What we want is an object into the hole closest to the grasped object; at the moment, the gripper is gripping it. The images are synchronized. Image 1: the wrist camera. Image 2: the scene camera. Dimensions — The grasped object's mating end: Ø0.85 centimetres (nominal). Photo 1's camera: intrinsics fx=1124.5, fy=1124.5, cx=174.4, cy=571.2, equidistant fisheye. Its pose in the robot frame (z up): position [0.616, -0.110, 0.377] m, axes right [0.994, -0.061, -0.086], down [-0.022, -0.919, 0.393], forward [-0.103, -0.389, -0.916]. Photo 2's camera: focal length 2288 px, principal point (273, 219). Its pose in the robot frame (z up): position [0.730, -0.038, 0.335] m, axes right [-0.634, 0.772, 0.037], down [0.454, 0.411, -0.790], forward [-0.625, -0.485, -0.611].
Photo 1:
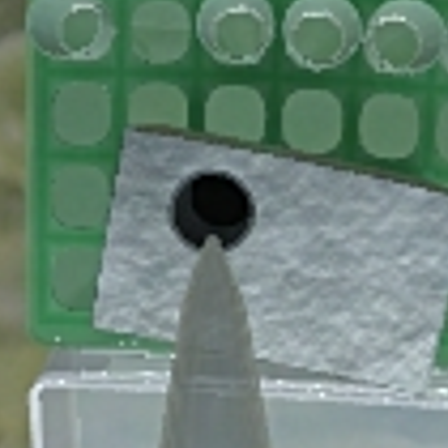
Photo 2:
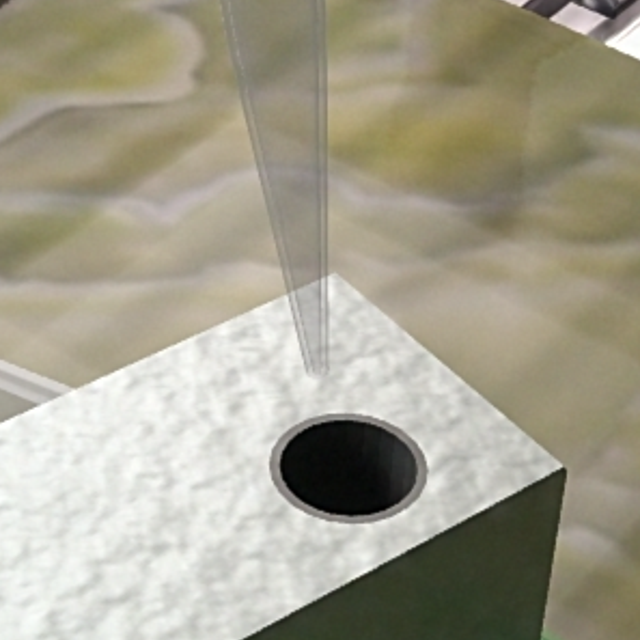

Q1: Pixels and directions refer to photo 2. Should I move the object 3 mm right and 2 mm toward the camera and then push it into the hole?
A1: Not yet. Tilt the object's tail end 8 degrees right and 3 degrees toward the camera, pivoting on its leading end. Then make that move, and push it straight in.
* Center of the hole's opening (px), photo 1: (211, 212)
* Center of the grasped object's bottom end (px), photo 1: (212, 241)
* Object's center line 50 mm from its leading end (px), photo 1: (213, 348)
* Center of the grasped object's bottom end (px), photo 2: (317, 371)
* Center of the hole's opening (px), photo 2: (348, 467)
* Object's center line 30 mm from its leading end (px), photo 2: (283, 87)
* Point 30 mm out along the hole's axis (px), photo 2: (368, 206)
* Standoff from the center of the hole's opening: 10 mm
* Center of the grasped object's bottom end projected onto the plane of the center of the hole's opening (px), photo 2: (312, 449)
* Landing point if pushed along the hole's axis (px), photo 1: (215, 235)

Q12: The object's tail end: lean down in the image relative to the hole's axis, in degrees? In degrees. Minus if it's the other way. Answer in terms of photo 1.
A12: 8
